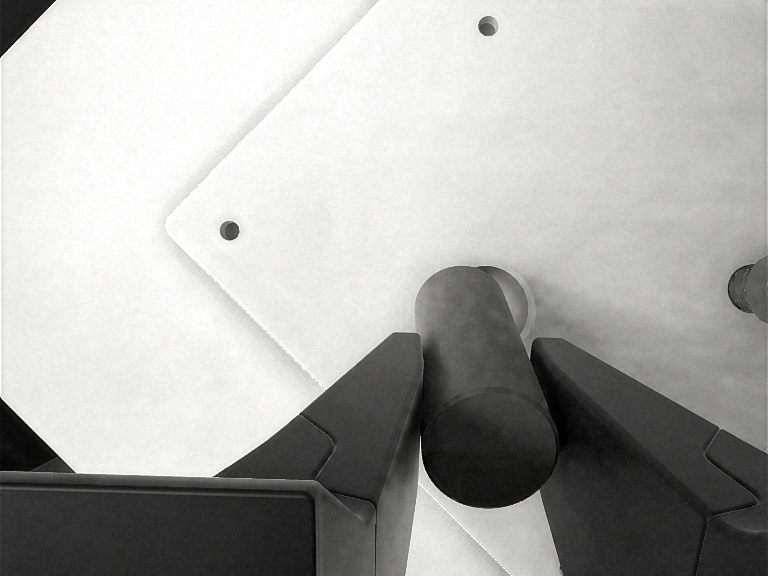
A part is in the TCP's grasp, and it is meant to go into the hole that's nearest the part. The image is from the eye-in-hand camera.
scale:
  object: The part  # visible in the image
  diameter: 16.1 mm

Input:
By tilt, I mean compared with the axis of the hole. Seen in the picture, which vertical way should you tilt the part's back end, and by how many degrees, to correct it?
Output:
Up, 17°
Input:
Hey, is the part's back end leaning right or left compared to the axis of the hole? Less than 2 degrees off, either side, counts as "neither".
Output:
neither
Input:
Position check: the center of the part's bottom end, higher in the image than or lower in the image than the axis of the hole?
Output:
higher
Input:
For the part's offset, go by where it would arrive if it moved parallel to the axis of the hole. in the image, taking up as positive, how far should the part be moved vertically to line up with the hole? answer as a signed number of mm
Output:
-1 mm
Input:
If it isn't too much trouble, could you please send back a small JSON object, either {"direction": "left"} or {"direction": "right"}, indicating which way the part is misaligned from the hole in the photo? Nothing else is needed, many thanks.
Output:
{"direction": "left"}
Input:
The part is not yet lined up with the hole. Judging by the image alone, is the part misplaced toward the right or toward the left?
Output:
Toward the left
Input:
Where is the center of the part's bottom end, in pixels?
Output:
[460, 308]
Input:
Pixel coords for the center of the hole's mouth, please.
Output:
[488, 311]
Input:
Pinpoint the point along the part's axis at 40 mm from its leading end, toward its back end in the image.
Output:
[482, 414]
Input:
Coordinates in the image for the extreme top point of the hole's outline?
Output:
[488, 264]
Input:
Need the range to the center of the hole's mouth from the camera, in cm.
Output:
14.7 cm
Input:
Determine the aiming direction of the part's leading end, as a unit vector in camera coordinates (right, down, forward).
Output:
[0.02, -0.31, 0.95]
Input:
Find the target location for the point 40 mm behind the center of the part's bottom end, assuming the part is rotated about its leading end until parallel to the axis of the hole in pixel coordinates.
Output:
[485, 322]
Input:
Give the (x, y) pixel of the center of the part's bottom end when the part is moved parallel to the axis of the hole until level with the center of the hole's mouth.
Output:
[456, 306]
